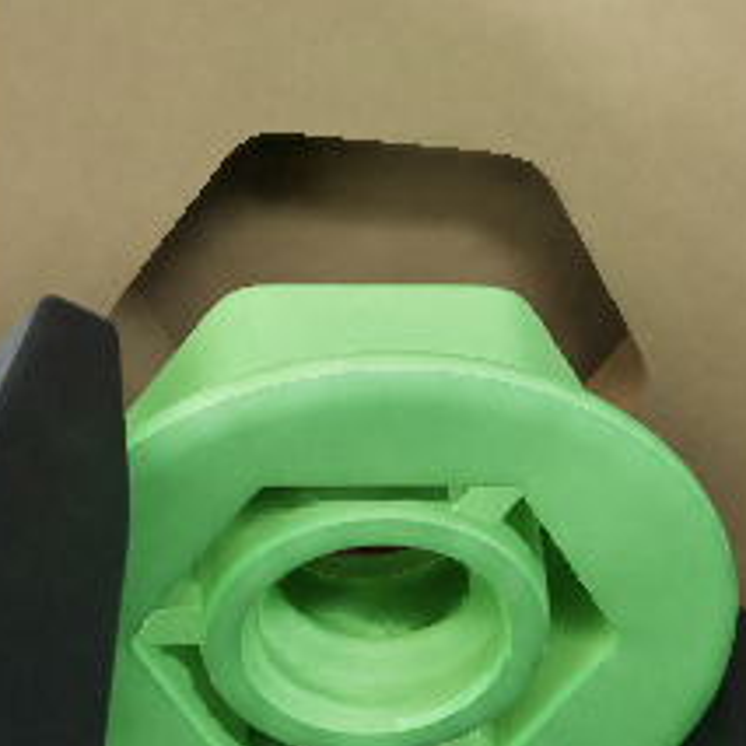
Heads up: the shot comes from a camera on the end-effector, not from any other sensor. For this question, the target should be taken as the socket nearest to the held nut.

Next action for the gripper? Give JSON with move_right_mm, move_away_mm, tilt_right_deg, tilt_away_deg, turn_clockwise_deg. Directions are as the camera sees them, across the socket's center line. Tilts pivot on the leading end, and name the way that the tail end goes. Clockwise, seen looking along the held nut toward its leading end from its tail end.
{"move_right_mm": 0.1, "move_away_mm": -1.7, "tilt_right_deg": -8, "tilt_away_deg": -8, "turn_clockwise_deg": 0}
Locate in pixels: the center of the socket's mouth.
(375,354)
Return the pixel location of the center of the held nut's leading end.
(360,462)
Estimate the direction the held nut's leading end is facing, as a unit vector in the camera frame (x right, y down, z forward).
[-0.05, -0.55, 0.83]
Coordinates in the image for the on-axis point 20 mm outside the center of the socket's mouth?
(346,595)
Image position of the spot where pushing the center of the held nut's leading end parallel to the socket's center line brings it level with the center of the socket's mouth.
(369,381)
